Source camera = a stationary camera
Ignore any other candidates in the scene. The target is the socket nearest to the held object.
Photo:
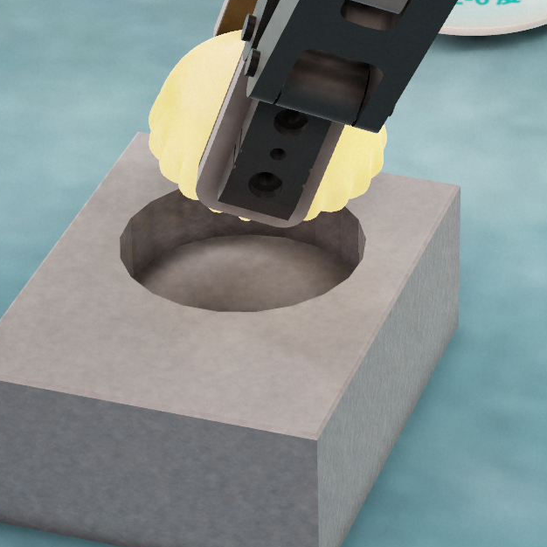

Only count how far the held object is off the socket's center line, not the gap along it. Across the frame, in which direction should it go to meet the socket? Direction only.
left

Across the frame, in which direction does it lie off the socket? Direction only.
right

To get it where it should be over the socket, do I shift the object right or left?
left

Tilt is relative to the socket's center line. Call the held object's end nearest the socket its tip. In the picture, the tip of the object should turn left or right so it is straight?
right

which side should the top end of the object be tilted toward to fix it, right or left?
left

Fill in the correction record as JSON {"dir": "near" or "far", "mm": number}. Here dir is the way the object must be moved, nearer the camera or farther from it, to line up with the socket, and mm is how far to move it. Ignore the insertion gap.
{"dir": "near", "mm": 7.8}

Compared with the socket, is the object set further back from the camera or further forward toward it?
Further back

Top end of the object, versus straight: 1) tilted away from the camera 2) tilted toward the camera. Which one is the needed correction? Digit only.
1

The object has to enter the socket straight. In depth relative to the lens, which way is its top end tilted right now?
Toward the lens

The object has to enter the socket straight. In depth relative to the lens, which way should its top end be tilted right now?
Away from the lens
